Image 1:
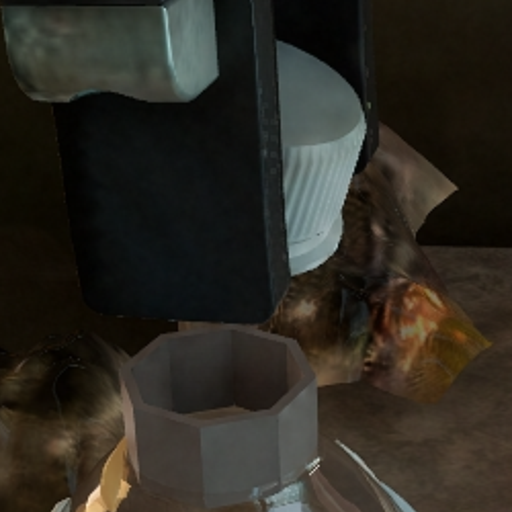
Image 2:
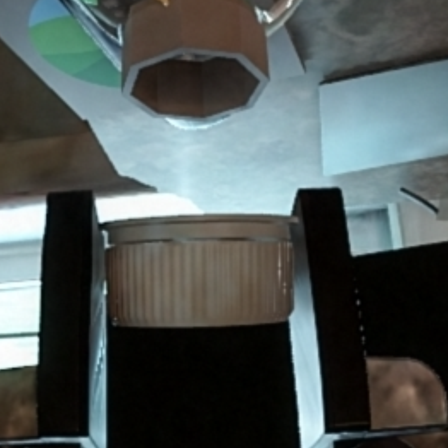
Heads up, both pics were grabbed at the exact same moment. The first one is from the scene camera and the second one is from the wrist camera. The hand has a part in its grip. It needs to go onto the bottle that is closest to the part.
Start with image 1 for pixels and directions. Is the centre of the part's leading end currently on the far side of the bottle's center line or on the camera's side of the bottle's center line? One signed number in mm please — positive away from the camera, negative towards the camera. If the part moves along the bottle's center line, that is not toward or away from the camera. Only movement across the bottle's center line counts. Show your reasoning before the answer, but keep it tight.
Image 1: leading end at (211, 203), bottle at (216, 372)
Image 2: leading end at (198, 219), bottle at (194, 87)
Let g be the gap along the axis, d the offset away from image 1's camera, and s the offset to the right in image 1
s ≈ 0.5 mm
In image 1 it looks 19.4 mm out along the axis: 0.85 g + 0.52 d = 19.4
In image 2 it looks -0.2 mm across the axis (right is positive): 0.95 d + 0.32 s = -0.2
Solving: g = 23.1 mm, d = -0.4 mm
Answer: -0.4

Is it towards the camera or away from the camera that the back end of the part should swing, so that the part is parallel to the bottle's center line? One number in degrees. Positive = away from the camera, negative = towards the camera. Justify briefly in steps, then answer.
If it were straight, the part would be seen about 65° from end-on
It's seen about 60° from end-on
Its back end leans 65 - 60 = 5° towards the camera, so its leading end points away from the camera
Answer: +5

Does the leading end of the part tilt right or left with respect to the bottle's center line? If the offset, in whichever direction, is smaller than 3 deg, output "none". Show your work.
Leading end at (211, 203)
10 mm back along its center line: (231, 127)
If it were straight, that would be at (206, 121)
The difference has a component of 24.6 px right
At about 9.01 px/mm, that's 24.6 / 9.01 = 2.7 mm
Its back end leans asin(2.7 / 10) = 16° that way, so its leading end points left
Answer: Left

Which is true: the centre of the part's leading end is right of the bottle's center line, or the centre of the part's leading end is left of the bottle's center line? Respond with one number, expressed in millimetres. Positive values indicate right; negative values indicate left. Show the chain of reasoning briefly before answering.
Leading end at (211, 203), bottle at (216, 372)
Gap along the axis ≈ 22.9 mm
Pushed straight on, it lands at (221, 373)
Its miss has a component of 4.4 px right
Scale that way ≈ 8.16 px/mm
Offset = 4.4 / 8.16 = 0.5 mm
Answer: +0.5
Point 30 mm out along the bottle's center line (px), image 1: (203, 144)
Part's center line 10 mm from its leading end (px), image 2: (199, 285)
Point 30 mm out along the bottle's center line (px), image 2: (200, 262)
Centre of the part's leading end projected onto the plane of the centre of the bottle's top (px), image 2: (193, 89)
